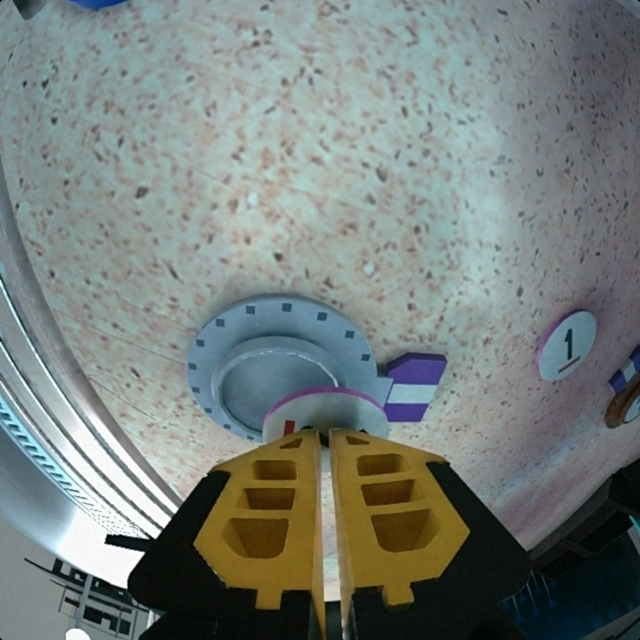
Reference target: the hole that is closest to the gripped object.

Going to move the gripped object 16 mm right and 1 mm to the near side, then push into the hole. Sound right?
No. That move goes the wrong way. Shift the gripped object 16 mm left and 1 mm to the near side. Then push it straight in.
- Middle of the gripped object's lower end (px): x=325, y=431
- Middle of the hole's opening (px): x=279, y=401
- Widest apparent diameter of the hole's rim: 119 px
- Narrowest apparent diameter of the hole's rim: 85 px
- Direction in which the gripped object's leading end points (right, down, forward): [-0.04, -0.49, 0.87]
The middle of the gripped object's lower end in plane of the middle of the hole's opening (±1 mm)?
No
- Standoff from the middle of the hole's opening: 13 mm
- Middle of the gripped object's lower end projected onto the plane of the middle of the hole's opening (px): x=323, y=403
